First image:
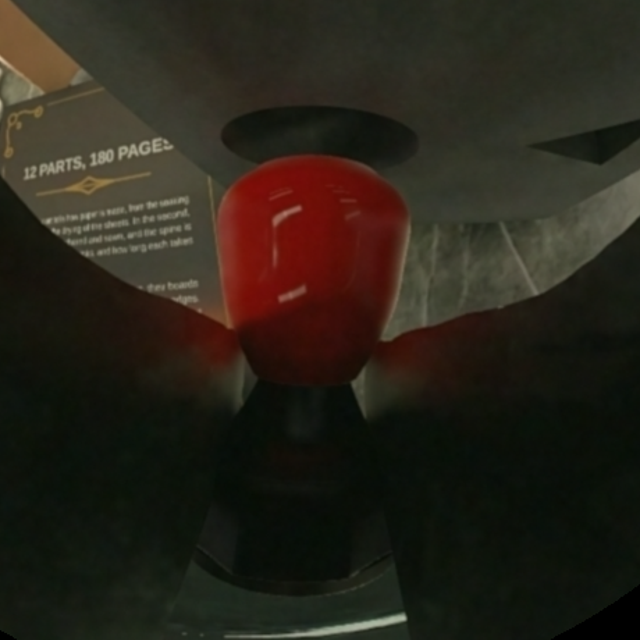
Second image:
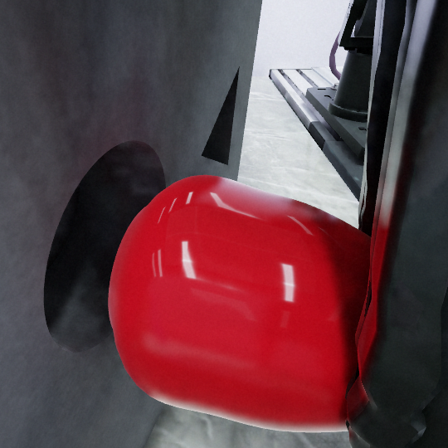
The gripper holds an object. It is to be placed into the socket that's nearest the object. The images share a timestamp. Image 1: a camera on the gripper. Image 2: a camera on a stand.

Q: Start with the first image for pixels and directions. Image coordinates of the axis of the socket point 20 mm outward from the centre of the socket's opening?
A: (313, 246)

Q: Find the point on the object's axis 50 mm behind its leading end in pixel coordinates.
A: (301, 422)

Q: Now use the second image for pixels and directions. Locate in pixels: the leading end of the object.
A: (138, 267)

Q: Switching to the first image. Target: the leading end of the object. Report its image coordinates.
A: (316, 172)

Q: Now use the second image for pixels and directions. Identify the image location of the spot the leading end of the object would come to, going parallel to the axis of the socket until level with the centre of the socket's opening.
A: (118, 260)

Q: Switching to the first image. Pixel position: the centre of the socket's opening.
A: (319, 147)

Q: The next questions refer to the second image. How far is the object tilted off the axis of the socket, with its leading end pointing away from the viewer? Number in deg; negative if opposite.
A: 3

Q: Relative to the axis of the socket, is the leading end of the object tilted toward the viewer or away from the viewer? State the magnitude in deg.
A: Away, 3 degrees

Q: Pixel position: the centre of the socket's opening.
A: (120, 246)

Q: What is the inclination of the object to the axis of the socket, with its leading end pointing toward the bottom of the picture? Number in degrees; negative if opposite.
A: 4

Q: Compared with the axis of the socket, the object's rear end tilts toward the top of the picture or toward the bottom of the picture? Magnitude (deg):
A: Up, 4 degrees

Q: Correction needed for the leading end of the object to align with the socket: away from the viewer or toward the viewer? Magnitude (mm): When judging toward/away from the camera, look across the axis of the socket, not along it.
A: Toward, 1.6 mm

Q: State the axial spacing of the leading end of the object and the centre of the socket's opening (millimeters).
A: 4.5 mm

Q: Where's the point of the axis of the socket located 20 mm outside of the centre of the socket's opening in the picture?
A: (222, 283)

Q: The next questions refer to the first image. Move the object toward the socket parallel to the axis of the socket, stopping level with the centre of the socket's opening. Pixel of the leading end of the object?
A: (317, 152)

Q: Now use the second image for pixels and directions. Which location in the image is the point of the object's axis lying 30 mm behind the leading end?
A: (319, 319)
